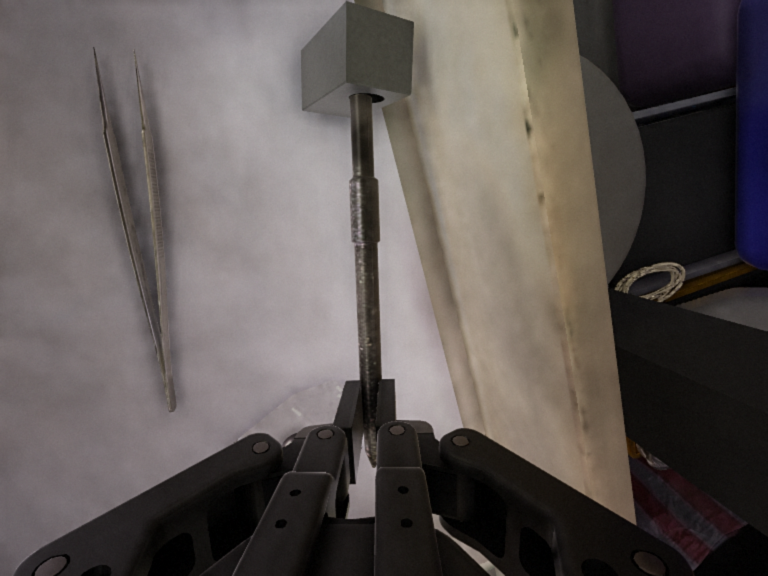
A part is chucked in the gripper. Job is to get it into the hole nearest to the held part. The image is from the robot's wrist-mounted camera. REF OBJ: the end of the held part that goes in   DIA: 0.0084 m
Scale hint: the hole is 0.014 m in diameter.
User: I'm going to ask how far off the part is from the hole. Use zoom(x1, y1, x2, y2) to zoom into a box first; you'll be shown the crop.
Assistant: zoom(280, 40, 420, 180)
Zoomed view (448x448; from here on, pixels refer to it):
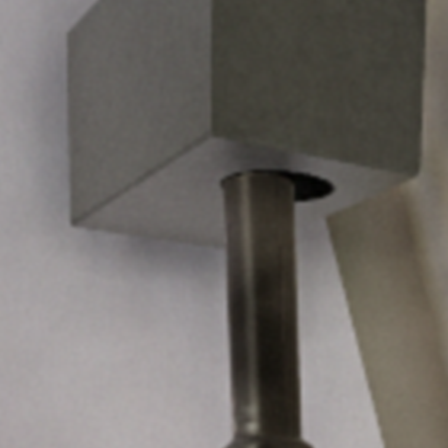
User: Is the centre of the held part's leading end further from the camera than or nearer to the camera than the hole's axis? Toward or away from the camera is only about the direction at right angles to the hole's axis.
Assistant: Nearer
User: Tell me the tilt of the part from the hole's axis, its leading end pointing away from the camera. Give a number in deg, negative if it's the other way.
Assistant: 3.9
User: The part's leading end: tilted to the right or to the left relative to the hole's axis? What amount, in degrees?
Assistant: 2.9° left
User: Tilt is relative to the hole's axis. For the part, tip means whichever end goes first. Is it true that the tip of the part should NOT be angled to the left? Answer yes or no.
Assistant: yes
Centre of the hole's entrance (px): [277, 186]
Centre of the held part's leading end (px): [258, 184]
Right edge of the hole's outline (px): [335, 189]
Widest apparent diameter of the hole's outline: 115 px
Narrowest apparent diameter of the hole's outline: 32 px
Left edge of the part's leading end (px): [222, 185]
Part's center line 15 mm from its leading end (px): [262, 318]
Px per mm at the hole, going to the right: 8.2
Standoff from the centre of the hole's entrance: 1 mm
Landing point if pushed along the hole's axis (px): [258, 171]
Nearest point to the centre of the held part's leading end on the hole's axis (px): [277, 200]
